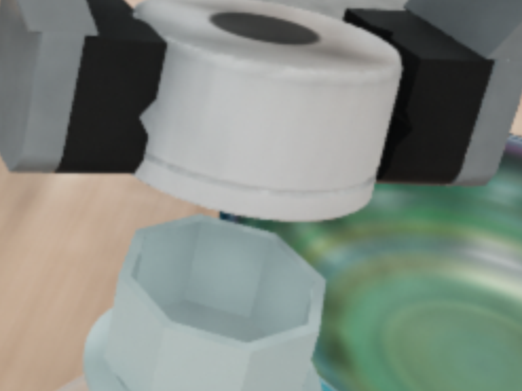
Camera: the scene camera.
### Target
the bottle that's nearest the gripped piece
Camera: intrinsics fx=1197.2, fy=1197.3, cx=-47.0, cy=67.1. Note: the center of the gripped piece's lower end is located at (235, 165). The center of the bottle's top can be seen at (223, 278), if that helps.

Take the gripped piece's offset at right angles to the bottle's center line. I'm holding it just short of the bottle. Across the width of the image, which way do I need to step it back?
To the right.
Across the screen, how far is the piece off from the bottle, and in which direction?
1.5 mm to the left
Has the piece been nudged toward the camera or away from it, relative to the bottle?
Away from it
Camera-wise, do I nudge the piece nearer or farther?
nearer
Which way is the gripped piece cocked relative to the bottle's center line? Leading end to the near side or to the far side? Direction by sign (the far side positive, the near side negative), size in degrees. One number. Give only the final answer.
-12
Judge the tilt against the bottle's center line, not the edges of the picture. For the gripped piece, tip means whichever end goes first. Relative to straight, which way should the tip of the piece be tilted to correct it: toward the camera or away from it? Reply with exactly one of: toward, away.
away
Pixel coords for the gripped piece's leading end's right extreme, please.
(371, 195)
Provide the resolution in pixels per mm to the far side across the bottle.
4.9
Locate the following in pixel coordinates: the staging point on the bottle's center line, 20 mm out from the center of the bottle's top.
(254, 143)
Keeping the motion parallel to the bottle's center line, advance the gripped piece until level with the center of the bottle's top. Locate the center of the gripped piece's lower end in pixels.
(214, 261)
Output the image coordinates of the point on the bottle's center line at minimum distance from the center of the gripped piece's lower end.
(245, 181)
